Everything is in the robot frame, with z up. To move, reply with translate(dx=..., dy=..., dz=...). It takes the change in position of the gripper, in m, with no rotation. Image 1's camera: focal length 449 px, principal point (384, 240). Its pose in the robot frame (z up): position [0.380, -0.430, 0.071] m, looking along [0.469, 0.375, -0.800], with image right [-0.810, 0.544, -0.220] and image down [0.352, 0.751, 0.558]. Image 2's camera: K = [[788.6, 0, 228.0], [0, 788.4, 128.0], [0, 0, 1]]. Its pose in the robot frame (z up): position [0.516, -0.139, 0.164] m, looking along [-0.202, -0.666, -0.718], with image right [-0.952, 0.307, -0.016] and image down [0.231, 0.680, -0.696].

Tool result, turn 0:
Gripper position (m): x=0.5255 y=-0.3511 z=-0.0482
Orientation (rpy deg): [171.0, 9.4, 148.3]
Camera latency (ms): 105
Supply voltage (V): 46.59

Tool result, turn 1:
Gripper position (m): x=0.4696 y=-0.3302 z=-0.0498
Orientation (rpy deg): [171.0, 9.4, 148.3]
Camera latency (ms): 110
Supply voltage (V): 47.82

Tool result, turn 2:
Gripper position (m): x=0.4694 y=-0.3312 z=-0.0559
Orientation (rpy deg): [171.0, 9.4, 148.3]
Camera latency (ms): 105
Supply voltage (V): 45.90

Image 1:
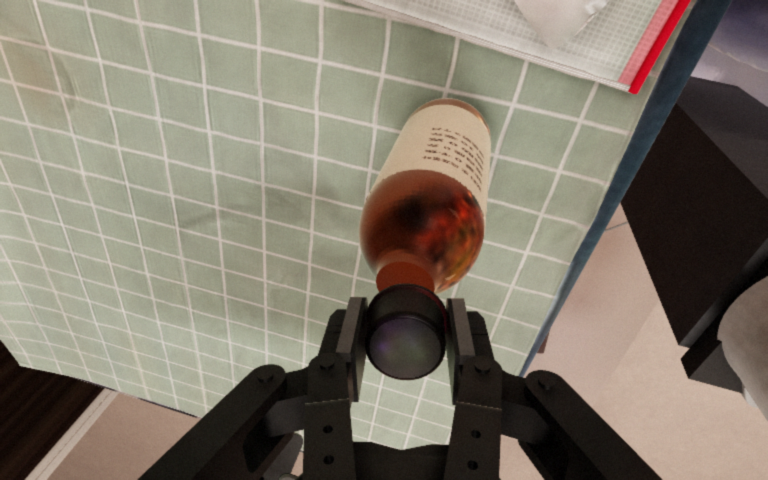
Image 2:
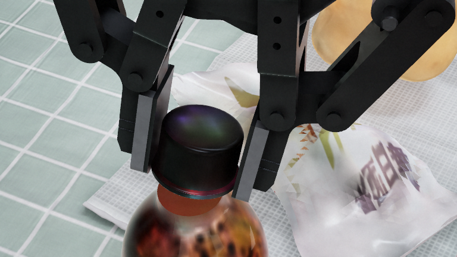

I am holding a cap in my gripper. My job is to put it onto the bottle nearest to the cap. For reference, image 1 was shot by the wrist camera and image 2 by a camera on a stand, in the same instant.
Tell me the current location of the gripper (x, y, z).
x=0.4694 y=-0.3312 z=-0.0559
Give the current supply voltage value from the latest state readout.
45.90 V
